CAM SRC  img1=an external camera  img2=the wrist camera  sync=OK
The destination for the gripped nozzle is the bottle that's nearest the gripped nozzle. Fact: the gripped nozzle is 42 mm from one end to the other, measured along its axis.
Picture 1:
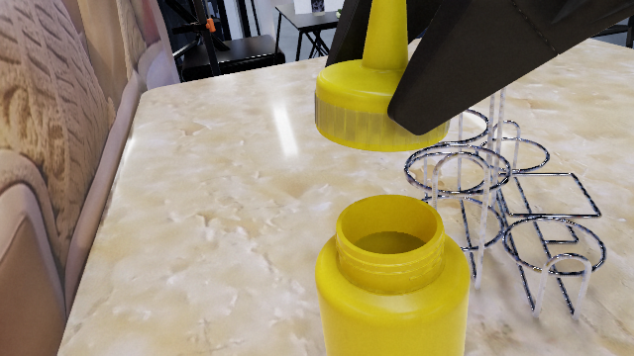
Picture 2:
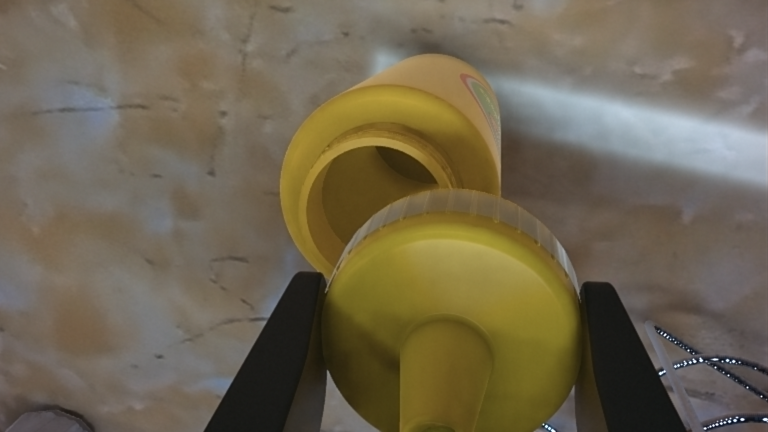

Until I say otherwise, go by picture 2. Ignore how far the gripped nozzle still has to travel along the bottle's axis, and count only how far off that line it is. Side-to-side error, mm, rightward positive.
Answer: 17.8 mm
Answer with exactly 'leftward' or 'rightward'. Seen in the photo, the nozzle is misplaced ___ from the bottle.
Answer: rightward
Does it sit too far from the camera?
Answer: Yes.
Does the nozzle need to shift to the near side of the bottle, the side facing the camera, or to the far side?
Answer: near
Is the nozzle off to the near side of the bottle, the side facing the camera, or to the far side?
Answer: far
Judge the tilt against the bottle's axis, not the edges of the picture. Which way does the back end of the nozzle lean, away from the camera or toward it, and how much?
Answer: Away from the camera, 6 degrees.
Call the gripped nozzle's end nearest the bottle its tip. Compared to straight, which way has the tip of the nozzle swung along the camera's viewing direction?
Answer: Toward the camera
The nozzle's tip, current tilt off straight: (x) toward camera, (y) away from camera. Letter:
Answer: x
